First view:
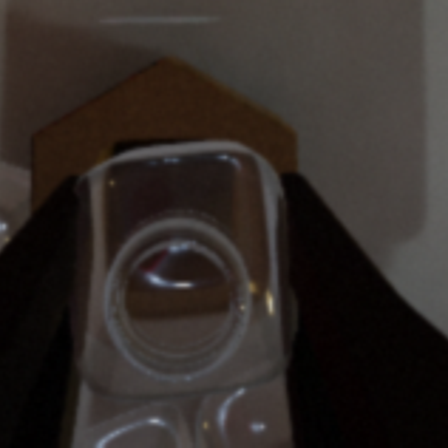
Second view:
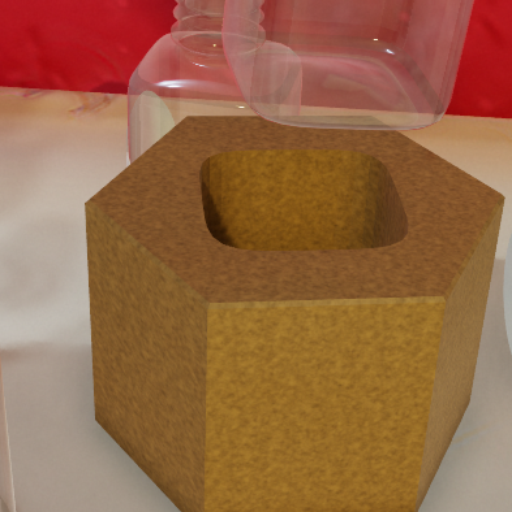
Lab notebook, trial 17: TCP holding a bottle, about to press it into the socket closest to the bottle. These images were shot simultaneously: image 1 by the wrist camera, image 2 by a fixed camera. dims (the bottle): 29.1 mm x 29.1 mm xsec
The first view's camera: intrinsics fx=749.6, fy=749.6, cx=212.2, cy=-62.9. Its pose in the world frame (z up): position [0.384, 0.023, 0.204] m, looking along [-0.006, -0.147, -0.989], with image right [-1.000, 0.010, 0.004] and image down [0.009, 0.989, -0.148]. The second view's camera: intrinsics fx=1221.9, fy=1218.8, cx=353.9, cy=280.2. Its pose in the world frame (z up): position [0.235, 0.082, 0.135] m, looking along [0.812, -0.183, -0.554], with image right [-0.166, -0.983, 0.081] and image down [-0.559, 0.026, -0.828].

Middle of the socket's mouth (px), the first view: (164, 214)
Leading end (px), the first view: (185, 226)
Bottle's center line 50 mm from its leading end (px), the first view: (178, 288)
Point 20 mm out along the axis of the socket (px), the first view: (157, 238)
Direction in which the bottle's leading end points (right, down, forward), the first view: [-0.02, 0.23, 0.97]
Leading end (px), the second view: (329, 88)
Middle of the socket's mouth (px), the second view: (301, 196)
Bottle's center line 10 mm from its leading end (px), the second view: (341, 21)
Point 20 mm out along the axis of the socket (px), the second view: (309, 75)
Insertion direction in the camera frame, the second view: [-0.08, 0.83, 0.55]
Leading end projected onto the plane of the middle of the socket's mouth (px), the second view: (320, 213)
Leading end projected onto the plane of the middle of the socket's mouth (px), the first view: (188, 203)
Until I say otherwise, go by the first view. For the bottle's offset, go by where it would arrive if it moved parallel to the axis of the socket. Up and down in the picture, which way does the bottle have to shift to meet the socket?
Down
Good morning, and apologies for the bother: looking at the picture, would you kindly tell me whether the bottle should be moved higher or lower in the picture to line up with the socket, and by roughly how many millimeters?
Lower, by 2.1 mm
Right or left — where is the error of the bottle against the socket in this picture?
Right
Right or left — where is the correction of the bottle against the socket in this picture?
Left
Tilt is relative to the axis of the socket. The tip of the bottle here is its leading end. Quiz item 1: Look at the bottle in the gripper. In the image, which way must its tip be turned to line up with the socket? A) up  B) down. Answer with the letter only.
A
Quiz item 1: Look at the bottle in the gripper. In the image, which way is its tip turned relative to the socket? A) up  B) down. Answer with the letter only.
B
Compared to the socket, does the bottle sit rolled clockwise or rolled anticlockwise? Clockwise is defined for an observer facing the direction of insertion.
Anticlockwise
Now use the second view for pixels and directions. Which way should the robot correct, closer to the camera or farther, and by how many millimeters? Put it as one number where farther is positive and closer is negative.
+4.6 mm
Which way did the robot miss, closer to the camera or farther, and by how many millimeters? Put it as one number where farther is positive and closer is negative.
-4.6 mm
